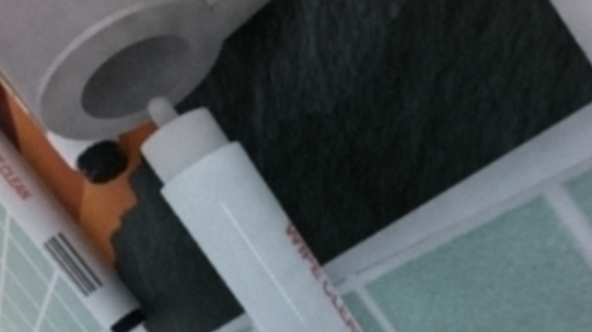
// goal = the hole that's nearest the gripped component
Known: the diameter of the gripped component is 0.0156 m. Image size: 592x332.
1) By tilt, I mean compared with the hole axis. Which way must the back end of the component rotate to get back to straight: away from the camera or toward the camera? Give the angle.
Toward the camera, 7°
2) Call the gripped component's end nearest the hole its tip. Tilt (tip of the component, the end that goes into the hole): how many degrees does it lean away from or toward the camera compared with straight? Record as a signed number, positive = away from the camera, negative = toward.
-7°
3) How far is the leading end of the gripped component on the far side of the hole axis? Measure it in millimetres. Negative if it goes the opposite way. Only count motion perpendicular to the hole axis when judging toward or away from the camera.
3.4
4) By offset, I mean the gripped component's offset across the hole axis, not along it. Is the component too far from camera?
Yes
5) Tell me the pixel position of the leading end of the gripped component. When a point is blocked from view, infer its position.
(152, 98)
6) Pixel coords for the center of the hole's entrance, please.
(140, 80)
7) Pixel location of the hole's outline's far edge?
(156, 102)
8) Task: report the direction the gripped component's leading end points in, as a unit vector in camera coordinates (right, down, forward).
[-0.54, -0.82, -0.20]
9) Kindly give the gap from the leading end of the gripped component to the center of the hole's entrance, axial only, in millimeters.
1.9
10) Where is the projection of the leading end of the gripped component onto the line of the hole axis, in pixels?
(147, 90)
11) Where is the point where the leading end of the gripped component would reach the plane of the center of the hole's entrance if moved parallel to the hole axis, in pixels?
(146, 88)
